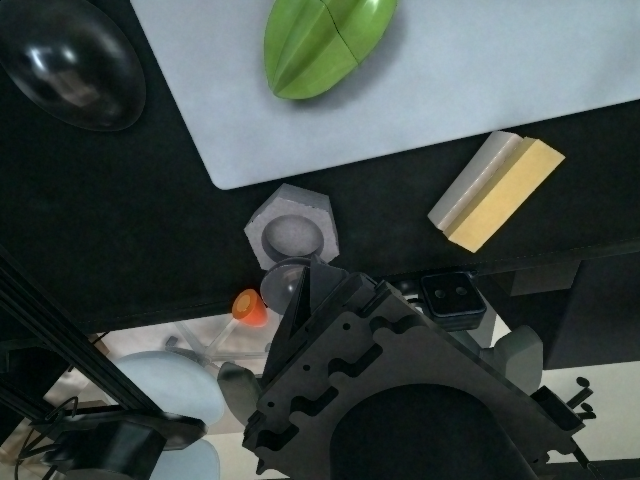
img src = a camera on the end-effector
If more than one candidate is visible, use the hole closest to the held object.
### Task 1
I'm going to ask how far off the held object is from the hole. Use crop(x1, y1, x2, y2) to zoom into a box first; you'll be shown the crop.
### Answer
crop(200, 190, 350, 340)
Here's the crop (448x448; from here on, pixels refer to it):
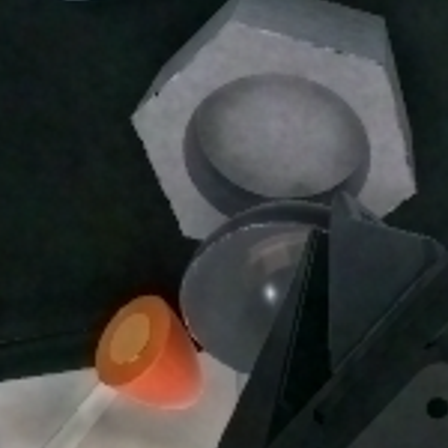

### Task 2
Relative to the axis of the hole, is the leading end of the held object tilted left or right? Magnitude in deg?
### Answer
0 degrees

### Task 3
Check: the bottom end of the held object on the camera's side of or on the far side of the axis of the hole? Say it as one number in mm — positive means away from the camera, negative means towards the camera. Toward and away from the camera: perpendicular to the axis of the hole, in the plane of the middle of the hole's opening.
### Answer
18.7

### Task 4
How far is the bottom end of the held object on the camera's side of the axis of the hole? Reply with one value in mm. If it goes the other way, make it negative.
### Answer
-18.7

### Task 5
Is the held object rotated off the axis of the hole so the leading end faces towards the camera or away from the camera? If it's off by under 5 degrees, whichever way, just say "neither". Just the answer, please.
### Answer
neither

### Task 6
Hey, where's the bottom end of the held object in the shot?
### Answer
(300, 238)

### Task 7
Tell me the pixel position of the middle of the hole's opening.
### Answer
(276, 157)

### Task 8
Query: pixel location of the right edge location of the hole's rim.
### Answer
(369, 173)

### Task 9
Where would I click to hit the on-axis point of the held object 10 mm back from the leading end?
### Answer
(297, 264)

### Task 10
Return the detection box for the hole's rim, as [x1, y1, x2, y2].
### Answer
[183, 73, 370, 230]

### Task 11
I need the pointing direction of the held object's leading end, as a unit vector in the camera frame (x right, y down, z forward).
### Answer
[0.03, -0.53, 0.85]

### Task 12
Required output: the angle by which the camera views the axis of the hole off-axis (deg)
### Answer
32

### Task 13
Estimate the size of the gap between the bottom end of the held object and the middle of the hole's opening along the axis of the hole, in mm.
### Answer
7.8

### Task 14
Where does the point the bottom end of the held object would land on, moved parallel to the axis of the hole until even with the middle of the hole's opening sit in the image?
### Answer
(303, 221)

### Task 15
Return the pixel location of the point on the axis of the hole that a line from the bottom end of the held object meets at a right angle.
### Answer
(273, 173)
